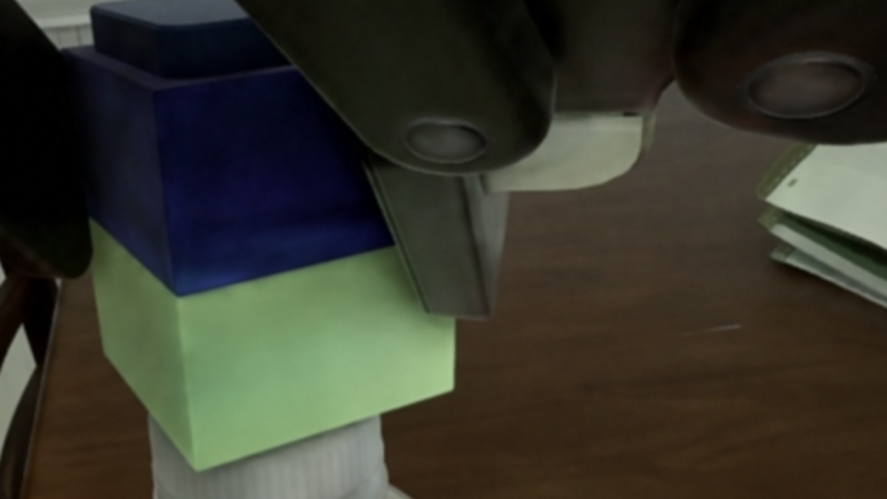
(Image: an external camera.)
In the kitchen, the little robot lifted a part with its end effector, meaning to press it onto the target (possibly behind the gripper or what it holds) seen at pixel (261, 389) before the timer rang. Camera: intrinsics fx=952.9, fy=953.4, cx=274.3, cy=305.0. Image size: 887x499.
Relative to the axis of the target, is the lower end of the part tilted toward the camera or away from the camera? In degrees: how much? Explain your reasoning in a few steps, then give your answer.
Lower end at (268, 371)
30 mm back along its center line: (251, 126)
If it were straight, that would be at (246, 127)
The difference has a component of 1.3 px away from the camera
At about 2.32 px/mm, that's 1.3 / 2.32 = 0.6 mm
Its back end leans asin(0.6 / 30) = 1° that way, so its lower end points toward the camera
Answer: Toward, 1 degree
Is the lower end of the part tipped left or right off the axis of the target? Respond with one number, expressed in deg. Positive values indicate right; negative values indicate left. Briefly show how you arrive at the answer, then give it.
Lower end at (268, 371)
30 mm back along its center line: (251, 126)
If it were straight, that would be at (246, 127)
The difference has a component of 4.6 px right
At about 9.27 px/mm, that's 4.6 / 9.27 = 0.5 mm
Its back end leans asin(0.5 / 30) = 1° that way, so its lower end points left
Answer: -1
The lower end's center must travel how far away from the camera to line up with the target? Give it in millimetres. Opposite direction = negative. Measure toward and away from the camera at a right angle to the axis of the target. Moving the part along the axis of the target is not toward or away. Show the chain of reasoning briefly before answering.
Lower end at (268, 371), target at (261, 389)
Gap along the axis ≈ 1.2 mm
Pushed straight on, it lands at (269, 380)
Its miss has a component of 8.7 px away from the camera
Scale that way ≈ 4.12 px/mm
Offset = 8.7 / 4.12 = 2.1 mm
Answer: -2.1
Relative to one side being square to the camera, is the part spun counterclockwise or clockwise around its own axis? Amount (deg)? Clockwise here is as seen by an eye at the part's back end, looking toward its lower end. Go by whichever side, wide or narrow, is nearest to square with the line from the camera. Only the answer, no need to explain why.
Counterclockwise, 24 degrees
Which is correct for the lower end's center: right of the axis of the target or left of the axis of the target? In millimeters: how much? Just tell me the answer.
Right, 1.0 mm
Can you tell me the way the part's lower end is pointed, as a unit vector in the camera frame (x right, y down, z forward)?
[0.06, 0.91, 0.40]
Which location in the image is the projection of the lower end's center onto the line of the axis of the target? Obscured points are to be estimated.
(260, 380)
